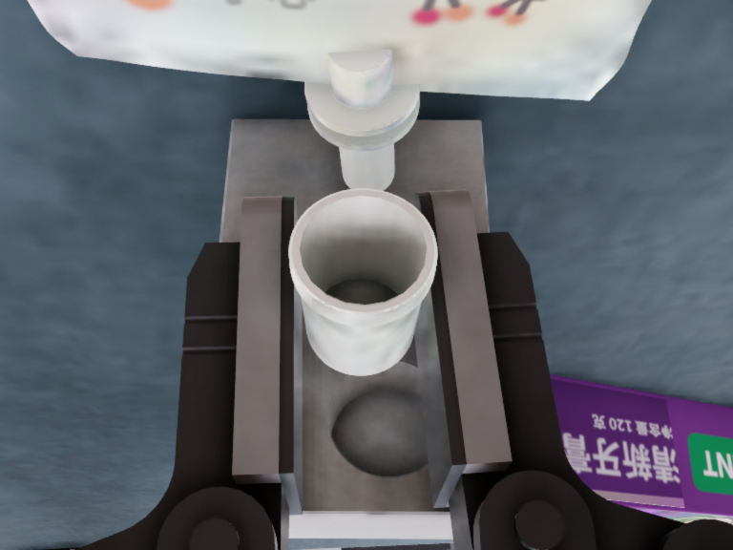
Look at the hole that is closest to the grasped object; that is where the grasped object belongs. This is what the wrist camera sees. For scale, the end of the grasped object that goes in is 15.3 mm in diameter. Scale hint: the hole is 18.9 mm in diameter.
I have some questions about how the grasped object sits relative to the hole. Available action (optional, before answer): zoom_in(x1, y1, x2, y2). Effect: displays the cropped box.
zoom_in(210, 210, 530, 530)
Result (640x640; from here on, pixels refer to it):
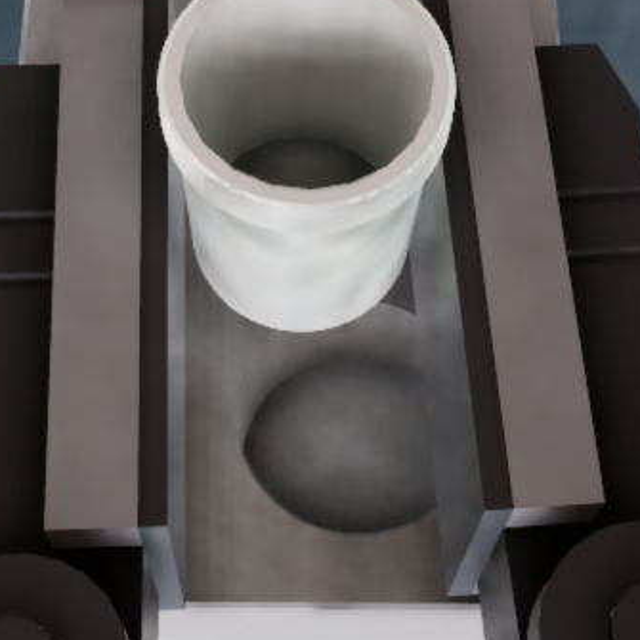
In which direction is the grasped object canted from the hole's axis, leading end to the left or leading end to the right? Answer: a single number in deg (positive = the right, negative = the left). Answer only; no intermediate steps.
-1
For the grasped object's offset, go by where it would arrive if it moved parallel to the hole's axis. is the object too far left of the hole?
yes
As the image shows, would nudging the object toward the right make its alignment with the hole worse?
No
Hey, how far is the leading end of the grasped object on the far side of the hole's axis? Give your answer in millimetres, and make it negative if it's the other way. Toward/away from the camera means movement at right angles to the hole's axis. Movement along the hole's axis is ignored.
5
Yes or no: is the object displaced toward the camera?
No
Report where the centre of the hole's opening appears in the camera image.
(357, 412)
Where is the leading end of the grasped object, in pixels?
(300, 241)
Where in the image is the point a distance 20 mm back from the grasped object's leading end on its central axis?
(306, 92)
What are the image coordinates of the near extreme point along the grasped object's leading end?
(297, 339)
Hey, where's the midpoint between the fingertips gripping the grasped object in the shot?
(295, 122)
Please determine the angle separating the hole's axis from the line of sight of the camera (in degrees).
19 deg
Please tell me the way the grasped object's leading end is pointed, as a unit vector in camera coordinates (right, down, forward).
[-0.02, 0.49, 0.87]
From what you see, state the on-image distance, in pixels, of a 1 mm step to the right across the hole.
12.8
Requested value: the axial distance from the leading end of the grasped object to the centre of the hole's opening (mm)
20 mm
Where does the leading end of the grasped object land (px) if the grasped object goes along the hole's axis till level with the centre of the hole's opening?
(302, 348)
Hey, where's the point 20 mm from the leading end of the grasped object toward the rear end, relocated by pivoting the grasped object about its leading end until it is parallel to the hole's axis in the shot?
(298, 97)
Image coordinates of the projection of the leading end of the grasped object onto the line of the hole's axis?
(364, 313)
